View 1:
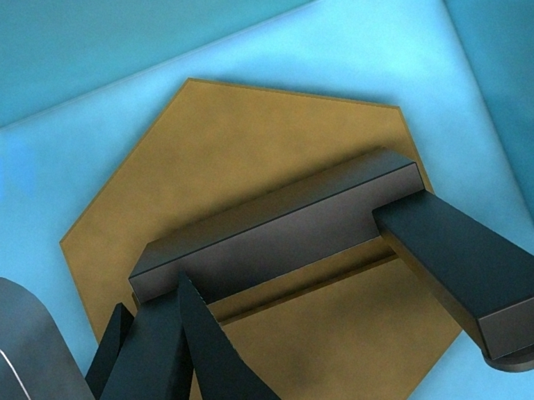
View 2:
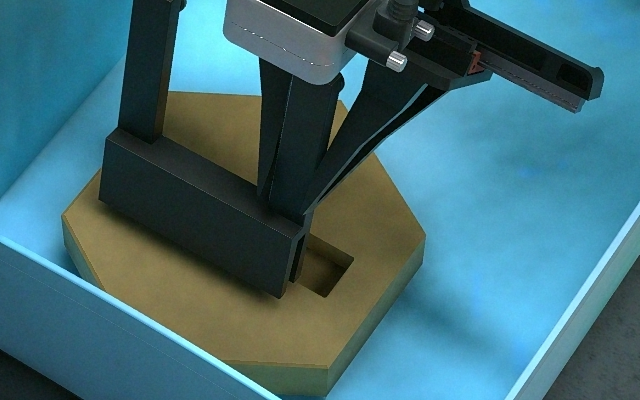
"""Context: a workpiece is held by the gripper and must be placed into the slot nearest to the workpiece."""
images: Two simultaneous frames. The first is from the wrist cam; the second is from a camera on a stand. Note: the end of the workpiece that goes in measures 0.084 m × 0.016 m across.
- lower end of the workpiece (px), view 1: [274, 217]
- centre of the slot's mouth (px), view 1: [265, 274]
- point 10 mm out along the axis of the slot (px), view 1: [264, 278]
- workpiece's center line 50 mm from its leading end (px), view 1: [285, 265]
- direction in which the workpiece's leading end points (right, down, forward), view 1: [-0.05, -0.21, 0.98]
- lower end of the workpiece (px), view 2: [198, 237]
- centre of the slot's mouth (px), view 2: [243, 223]
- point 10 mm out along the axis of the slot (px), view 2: [243, 210]
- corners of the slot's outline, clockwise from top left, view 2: [164, 151], [355, 258], [325, 298], [133, 189]
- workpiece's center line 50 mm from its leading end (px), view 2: [213, 146]
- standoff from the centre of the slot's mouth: 3.7 mm
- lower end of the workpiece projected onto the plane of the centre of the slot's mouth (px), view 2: [198, 242]
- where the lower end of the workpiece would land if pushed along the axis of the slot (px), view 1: [274, 216]
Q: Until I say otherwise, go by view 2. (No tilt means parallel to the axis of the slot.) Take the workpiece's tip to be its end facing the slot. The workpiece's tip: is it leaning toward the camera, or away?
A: toward
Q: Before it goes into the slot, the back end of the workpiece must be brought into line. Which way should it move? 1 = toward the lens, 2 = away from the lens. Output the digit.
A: 1
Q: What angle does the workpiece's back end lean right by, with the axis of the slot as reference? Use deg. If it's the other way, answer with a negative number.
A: 7
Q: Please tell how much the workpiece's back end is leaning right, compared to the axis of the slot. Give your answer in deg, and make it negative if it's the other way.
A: 7
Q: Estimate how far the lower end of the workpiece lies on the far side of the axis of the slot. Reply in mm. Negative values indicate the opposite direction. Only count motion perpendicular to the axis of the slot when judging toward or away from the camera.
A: -8.4
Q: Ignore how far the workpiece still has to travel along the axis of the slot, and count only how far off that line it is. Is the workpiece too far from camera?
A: No
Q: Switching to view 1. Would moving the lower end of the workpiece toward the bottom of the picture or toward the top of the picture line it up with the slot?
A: down
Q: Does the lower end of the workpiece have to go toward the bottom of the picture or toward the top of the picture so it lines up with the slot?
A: down
